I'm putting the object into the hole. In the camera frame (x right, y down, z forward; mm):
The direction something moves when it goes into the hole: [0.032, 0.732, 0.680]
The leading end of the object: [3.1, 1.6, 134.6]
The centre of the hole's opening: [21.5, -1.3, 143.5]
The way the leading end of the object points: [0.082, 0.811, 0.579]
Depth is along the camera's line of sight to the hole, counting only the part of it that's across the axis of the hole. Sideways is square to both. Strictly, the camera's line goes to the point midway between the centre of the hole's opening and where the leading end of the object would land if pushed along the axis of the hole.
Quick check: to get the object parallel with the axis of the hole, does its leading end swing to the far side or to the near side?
far side
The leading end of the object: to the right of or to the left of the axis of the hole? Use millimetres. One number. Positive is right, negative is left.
-17.4
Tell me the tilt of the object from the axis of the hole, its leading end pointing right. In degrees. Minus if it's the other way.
+4
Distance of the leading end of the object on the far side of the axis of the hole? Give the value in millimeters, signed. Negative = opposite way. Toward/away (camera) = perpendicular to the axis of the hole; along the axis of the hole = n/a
-10.2
